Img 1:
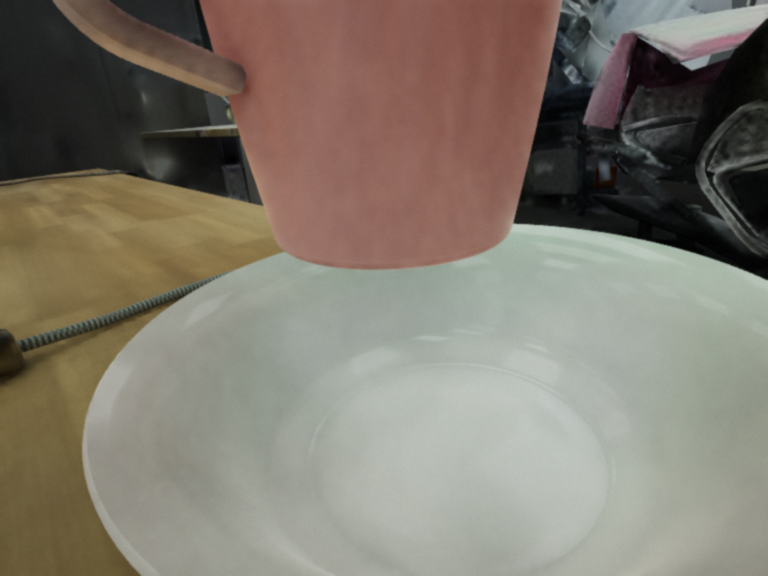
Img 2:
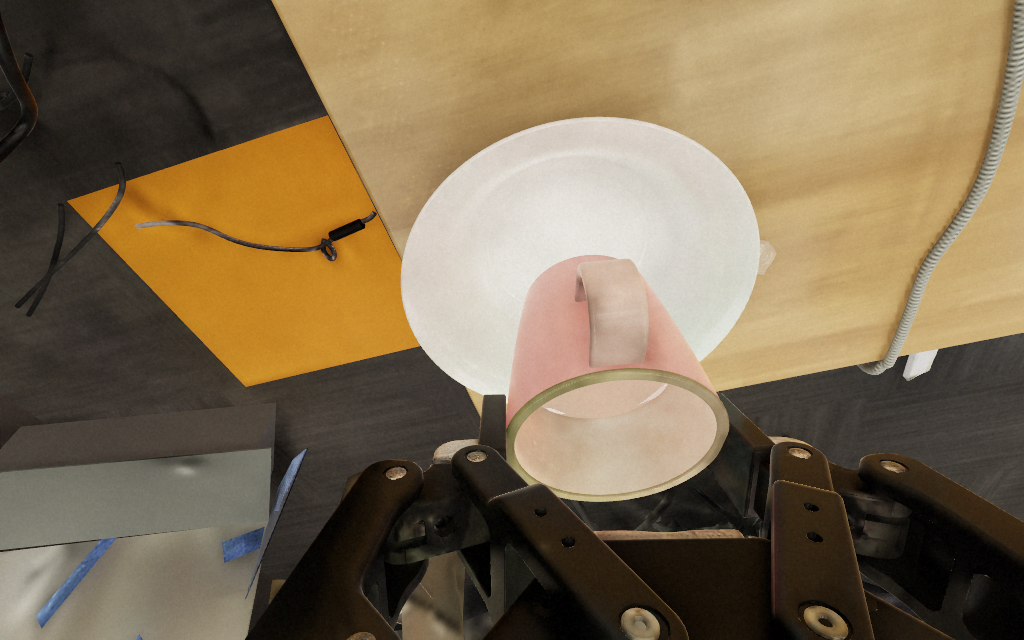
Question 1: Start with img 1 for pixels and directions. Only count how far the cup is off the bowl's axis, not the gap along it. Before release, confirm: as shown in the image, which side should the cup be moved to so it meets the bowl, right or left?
Right
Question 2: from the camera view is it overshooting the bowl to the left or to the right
to the left
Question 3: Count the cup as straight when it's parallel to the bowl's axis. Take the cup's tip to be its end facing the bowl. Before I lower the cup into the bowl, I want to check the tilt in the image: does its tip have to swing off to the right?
Yes
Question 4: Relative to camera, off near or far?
Near
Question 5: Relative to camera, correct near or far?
Far
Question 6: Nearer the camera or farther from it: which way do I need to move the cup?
Farther from it.
